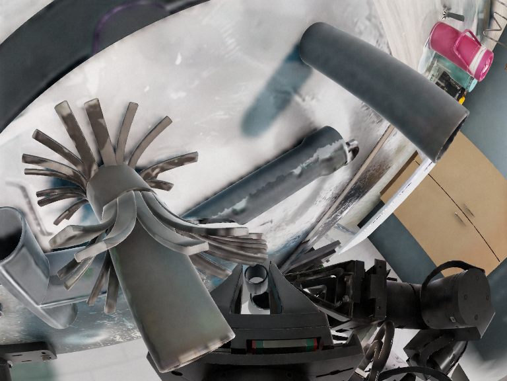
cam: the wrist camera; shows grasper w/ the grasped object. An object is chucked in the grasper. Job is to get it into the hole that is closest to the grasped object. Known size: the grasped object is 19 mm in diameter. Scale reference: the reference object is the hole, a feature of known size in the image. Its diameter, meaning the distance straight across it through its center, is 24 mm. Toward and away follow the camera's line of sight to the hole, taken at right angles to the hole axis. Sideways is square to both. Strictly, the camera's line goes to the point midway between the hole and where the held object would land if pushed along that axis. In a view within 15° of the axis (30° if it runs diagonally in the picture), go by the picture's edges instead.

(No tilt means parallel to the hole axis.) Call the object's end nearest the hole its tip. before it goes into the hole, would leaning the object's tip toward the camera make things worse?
yes
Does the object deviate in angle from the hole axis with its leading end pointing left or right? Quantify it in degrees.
Right, 8 degrees
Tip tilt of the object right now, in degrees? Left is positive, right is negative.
-8°
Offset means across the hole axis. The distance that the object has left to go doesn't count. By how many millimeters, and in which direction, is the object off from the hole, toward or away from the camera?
5.5 mm away from the camera
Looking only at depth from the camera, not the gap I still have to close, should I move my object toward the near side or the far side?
Toward the near side.
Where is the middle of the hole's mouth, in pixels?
(265, 295)
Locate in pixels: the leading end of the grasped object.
(256, 285)
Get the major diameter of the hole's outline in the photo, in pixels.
27 px
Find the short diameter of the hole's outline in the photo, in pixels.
26 px
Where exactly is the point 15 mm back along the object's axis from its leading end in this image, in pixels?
(256, 278)
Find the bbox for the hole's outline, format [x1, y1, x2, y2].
[251, 282, 279, 308]
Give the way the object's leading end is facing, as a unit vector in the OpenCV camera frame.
[0.04, 0.72, 0.69]
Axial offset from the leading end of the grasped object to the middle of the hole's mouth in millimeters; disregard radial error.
Unclear from nearly end-on: probably 0 to 5 mm. A side view would help.
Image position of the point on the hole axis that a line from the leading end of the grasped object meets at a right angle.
(265, 294)
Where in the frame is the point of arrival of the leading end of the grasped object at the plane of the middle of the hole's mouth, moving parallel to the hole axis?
(256, 285)
